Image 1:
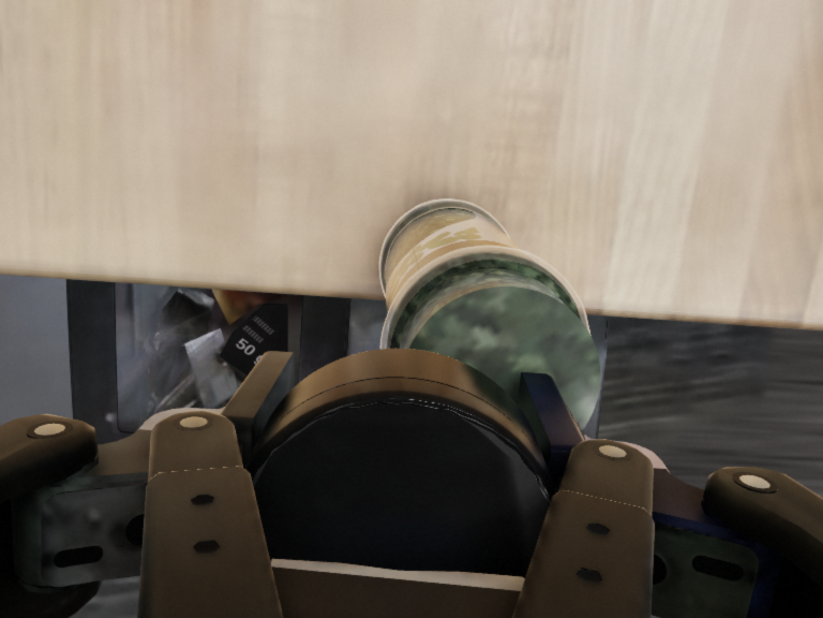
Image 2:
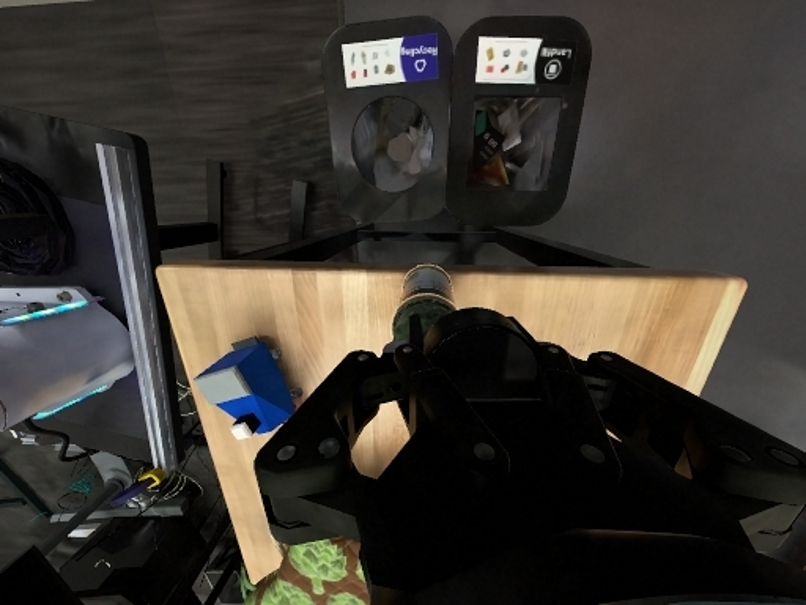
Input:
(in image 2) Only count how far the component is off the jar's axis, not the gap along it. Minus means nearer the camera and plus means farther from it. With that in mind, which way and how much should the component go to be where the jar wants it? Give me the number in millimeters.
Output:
+5.8 mm
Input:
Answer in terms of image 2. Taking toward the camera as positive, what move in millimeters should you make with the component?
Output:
-5.8 mm
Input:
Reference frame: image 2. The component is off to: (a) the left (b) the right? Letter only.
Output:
b
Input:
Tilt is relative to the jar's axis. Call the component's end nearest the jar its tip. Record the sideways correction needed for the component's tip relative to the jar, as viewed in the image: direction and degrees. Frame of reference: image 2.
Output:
Right, 3°
